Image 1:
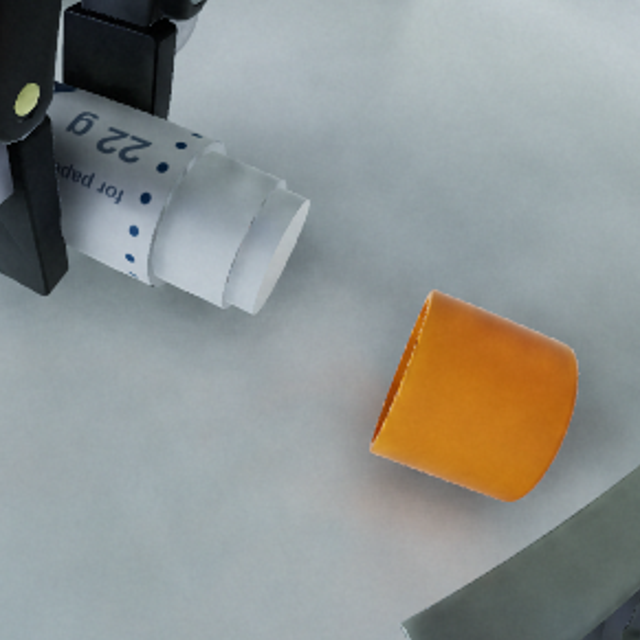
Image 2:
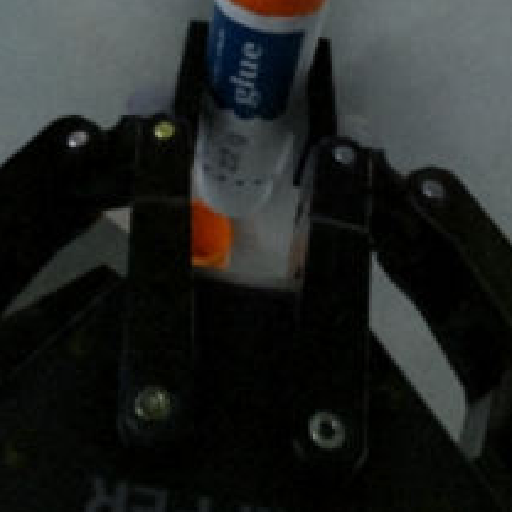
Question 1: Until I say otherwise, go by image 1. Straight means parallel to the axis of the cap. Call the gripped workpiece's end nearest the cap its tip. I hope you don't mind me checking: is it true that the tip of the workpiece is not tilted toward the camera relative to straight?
Yes

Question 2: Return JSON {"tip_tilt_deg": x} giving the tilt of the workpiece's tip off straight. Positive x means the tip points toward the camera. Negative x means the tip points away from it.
{"tip_tilt_deg": -7}

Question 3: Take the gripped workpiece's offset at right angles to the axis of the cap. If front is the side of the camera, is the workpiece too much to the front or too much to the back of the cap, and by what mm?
Too much to the back, 3.1 mm.

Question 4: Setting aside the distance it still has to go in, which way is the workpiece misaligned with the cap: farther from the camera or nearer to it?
Farther

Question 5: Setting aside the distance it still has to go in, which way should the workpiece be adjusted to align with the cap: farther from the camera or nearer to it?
Nearer

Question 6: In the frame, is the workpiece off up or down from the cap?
up

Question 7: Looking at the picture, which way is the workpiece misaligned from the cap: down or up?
Up

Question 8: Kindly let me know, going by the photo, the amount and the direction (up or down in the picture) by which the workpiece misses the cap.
Up, 10.2 mm

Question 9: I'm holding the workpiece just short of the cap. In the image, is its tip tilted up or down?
Down

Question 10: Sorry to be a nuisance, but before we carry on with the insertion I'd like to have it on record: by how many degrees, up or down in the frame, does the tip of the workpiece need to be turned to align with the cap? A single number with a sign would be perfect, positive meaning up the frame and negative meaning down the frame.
+5°
